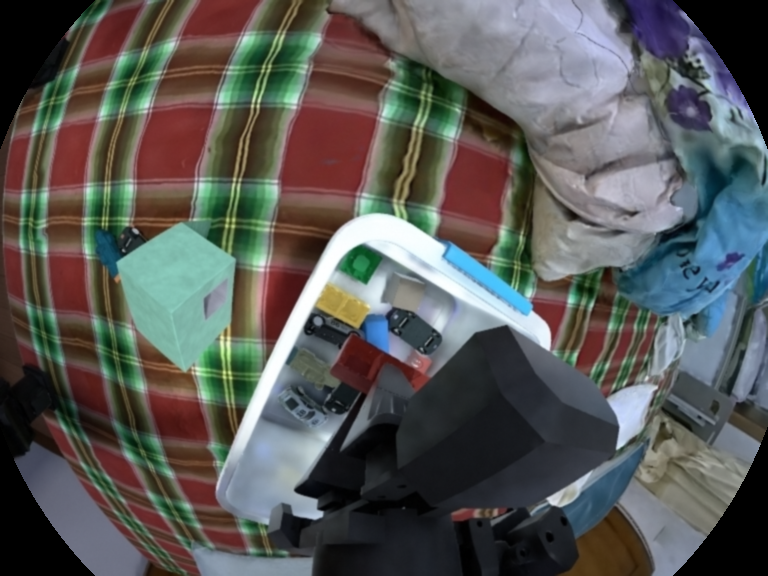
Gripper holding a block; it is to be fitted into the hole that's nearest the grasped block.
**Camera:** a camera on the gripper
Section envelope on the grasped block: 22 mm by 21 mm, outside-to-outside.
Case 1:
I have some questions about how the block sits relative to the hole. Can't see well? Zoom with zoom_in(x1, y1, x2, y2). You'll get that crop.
zoom_in(120, 170, 410, 460)
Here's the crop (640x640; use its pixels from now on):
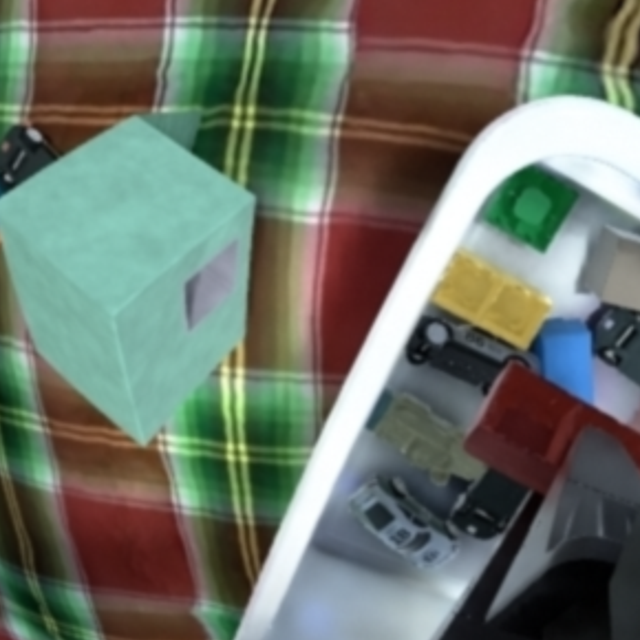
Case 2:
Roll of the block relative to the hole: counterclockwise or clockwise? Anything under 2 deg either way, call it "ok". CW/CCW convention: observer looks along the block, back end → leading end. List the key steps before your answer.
Across its leading end, its midline runs from (466, 438) to (499, 373)
Matched to the hole, that would run from (468, 435) to (497, 377)
So it's rolled about 10° counterclockwise
Final answer: Counterclockwise
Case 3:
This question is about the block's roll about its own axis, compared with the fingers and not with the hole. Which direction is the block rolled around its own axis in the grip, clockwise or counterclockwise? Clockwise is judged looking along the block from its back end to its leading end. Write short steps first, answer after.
Across its leading end, its midline runs from (466, 438) to (499, 373)
Square in the fingers, that would run from (472, 430) to (493, 382)
So it's rolled about 23° counterclockwise
Final answer: Counterclockwise
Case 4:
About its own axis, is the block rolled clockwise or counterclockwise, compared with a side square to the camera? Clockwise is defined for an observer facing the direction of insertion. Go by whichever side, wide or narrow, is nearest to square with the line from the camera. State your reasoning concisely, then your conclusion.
Across its leading end, its midline runs from (466, 438) to (499, 373)
Square to the camera, that would run from (463, 440) to (504, 370)
So it's rolled about 27° clockwise
Final answer: Clockwise
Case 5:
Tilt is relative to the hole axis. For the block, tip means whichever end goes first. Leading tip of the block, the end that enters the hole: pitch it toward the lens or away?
Away
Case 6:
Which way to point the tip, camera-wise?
Away from the camera.
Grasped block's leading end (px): (483, 405)
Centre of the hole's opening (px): (211, 286)
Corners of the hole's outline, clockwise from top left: (184, 283), (237, 238), (234, 288), (187, 333)
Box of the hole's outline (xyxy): [184, 238, 237, 333]
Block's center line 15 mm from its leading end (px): (531, 432)
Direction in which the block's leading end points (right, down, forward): [-0.84, -0.53, -0.10]
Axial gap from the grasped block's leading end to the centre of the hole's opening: 85.2 mm
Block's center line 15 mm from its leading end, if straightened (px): (532, 432)
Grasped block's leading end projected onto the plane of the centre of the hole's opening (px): (230, 247)
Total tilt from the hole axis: 4 deg
